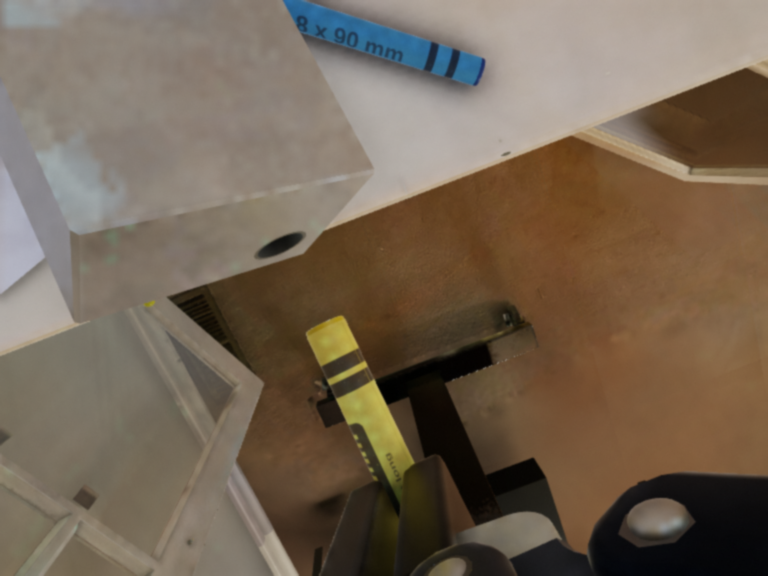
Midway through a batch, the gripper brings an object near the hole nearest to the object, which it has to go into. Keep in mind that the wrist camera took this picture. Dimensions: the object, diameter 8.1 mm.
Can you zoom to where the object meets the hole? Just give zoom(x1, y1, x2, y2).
zoom(160, 220, 460, 520)
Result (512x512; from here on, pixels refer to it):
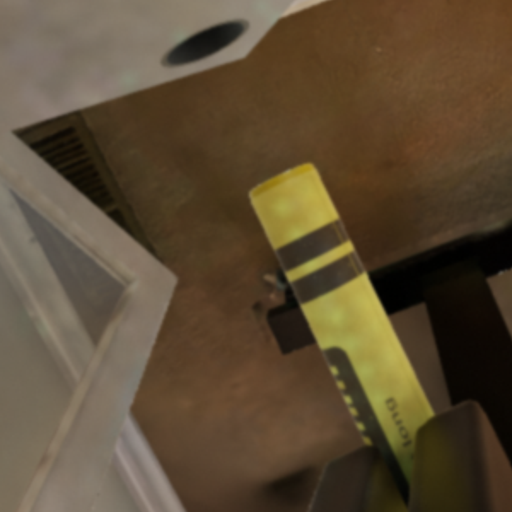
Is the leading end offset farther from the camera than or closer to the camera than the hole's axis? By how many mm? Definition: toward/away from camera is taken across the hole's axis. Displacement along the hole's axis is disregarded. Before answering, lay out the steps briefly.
Leading end at [279, 177], hole at [205, 43]
Gap along the axis ≈ 16.6 mm
Pushed straight in, it lands at [215, 50]
Its miss has a component of 10.1 px farther from the camera
Scale that way ≈ 2.49 px/mm
Offset = 10.1 / 2.49 = 4.1 mm
So: Farther, 4.1 mm
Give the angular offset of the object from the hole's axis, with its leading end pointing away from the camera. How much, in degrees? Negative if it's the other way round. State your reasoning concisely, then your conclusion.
Leading end at [279, 177]
30 mm back along its center line: [396, 422]
If it were straight, that would be at [403, 419]
The difference has a component of 1.1 px farther from the camera
At about 2.19 px/mm, that's 1.1 / 2.19 = 0.5 mm
Its back end leans asin(0.5 / 30) = 1° that way, so its leading end points closer to the camera
So: -1
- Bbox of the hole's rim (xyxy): [166, 22, 243, 64]
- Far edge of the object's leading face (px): [281, 179]
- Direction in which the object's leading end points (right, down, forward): [-0.44, -0.89, 0.10]
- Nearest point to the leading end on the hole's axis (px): [273, 176]
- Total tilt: 2 deg
